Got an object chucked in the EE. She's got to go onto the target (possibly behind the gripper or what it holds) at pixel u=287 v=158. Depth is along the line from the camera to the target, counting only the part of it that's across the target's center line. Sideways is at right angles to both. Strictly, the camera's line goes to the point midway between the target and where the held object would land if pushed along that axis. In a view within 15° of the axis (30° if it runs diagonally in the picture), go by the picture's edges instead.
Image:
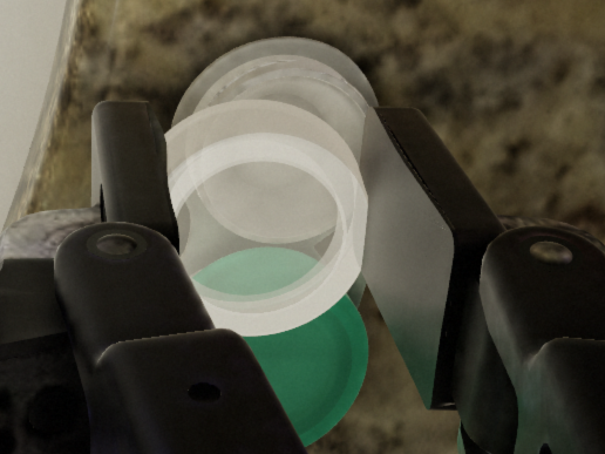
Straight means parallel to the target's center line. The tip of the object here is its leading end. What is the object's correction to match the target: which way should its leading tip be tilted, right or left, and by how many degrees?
Left, 5 degrees
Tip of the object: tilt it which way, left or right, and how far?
5° to the left
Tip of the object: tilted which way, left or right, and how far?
5° to the right
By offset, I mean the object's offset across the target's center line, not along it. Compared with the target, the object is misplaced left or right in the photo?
Left
